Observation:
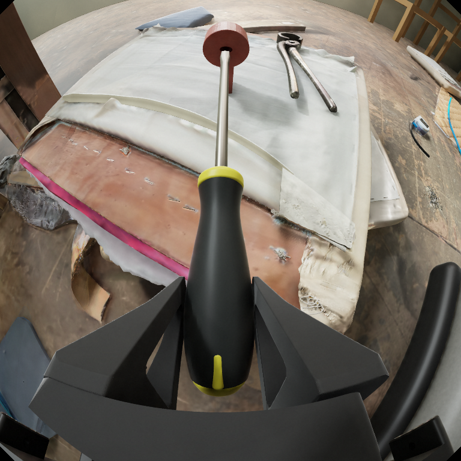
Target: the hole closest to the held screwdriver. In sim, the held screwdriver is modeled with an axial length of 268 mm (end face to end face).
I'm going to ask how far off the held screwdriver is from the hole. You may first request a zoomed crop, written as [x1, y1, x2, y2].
[170, 0, 270, 100]
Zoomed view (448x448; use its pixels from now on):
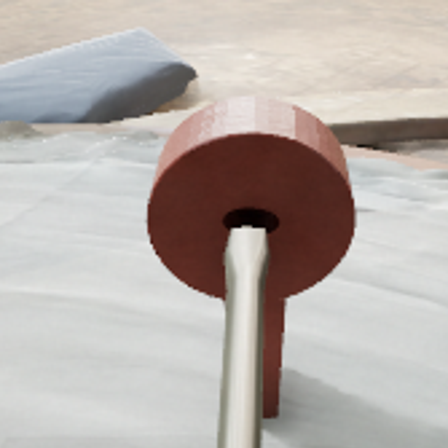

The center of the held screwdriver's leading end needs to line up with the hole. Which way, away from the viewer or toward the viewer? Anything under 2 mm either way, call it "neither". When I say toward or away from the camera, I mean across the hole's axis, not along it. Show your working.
Leading end at x=248, y=229, hole at x=251, y=221
Gap along the axis ≈ 17.8 mm
Pushed straight in, it lands at x=249, y=202
Its miss has a component of 19.8 px toward the viewer
Scale that way ≈ 3.47 px/mm
Offset = 19.8 / 3.47 = 5.7 mm
So: Away

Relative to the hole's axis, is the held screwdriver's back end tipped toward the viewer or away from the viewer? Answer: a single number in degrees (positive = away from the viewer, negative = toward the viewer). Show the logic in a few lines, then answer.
If it were straight, the held screwdriver would be seen about 24° from end-on
It's seen about 26° from end-on
Its back end leans 26 - 24 = 2° away from the viewer, so its leading end points toward the viewer
So: 2
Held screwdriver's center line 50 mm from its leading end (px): x=243, y=339
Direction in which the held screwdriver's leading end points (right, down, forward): [0.00, -0.96, 0.28]
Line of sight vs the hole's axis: 24°
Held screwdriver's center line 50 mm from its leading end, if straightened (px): x=245, y=331
